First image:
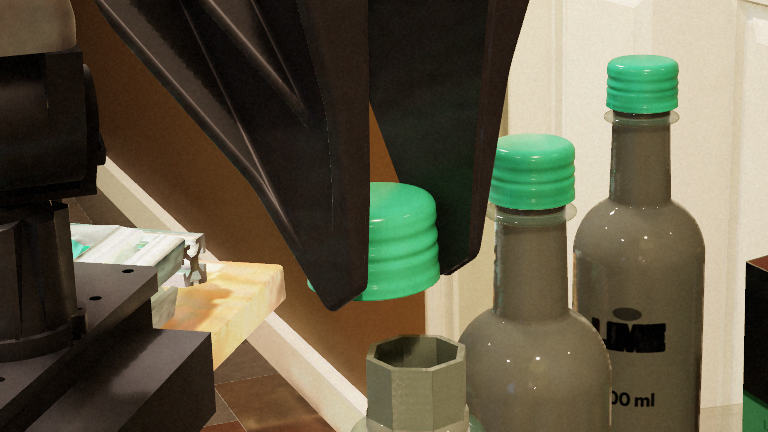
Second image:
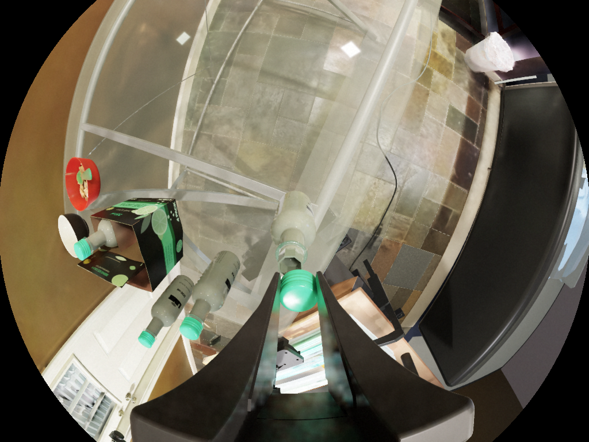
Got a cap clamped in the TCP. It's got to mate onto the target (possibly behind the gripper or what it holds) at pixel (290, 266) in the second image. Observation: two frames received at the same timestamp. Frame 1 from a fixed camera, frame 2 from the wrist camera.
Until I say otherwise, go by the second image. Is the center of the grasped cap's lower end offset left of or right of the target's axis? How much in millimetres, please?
6.5 mm right
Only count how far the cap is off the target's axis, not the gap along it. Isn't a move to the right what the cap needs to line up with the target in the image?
No
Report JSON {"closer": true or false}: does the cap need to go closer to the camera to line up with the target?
{"closer": true}
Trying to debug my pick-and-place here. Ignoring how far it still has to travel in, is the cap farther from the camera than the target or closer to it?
Farther
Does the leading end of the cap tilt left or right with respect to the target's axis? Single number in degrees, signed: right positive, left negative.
-1.1
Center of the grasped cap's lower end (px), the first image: [373, 279]
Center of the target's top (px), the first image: [416, 352]
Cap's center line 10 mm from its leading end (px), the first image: [371, 230]
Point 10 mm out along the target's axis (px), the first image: [414, 303]
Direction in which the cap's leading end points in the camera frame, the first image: [0.05, 0.96, 0.28]
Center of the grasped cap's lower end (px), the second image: [298, 283]
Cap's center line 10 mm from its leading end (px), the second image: [298, 293]
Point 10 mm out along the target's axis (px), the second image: [289, 274]
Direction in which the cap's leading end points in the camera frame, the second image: [0.01, -0.37, 0.93]
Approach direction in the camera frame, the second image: [0.03, -0.35, 0.94]
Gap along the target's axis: 15.2 mm
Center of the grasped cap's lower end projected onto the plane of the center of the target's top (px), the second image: [298, 271]
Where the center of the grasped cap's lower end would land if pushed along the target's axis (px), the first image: [376, 352]
